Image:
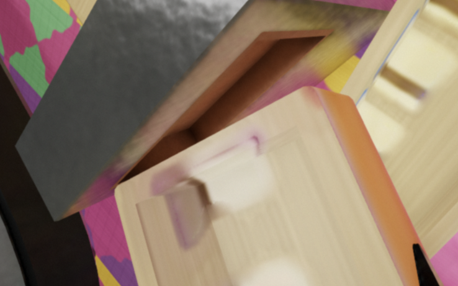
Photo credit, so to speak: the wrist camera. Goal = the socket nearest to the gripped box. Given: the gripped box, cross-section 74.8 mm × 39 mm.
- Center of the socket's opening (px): [220, 111]
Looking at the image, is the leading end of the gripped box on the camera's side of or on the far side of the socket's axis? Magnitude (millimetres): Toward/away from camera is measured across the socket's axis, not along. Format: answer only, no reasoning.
Camera's side, 3.4 mm
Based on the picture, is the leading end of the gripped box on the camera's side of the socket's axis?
Yes
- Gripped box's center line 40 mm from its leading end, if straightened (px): [304, 245]
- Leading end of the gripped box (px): [235, 138]
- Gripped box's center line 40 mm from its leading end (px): [280, 260]
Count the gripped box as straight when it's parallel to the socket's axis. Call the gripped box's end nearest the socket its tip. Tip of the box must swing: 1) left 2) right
1
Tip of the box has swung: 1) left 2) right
2
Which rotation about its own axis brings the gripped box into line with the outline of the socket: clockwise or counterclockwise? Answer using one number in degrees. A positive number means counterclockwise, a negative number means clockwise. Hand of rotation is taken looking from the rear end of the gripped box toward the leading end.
11.3
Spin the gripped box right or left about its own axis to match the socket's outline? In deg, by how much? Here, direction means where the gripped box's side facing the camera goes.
Left, 11.3°
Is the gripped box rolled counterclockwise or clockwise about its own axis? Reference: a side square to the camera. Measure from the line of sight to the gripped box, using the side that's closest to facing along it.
Counterclockwise
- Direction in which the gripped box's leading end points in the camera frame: [-0.37, -0.89, 0.25]
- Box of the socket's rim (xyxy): [117, 35, 326, 184]
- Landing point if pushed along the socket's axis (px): [216, 110]
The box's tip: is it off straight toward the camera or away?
Away, by 2.8°.
